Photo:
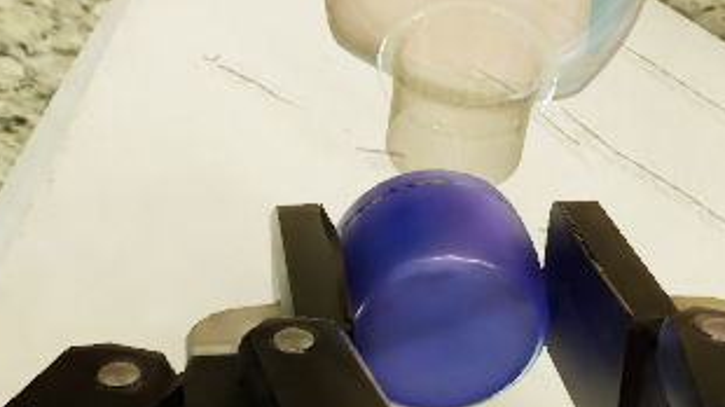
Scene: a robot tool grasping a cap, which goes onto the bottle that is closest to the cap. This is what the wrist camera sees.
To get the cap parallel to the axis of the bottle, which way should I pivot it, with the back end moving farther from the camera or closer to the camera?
farther
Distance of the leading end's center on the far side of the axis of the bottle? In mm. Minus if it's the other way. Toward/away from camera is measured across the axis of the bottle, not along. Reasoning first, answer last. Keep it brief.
Leading end at (425,250), bottle at (452,149)
Gap along the axis ≈ 27.4 mm
Pushed straight on, it lands at (447,122)
Its miss has a component of 25.3 px closer to the camera
Scale that way ≈ 4.23 px/mm
Offset = 25.3 / 4.23 = 6.0 mm
Final answer: -6.0
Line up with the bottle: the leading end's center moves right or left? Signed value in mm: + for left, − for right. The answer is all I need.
-1.6
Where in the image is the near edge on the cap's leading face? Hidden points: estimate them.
(432,165)
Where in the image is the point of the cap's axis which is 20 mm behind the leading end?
(445,333)
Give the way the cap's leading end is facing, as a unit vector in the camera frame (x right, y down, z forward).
[-0.06, -0.60, 0.80]
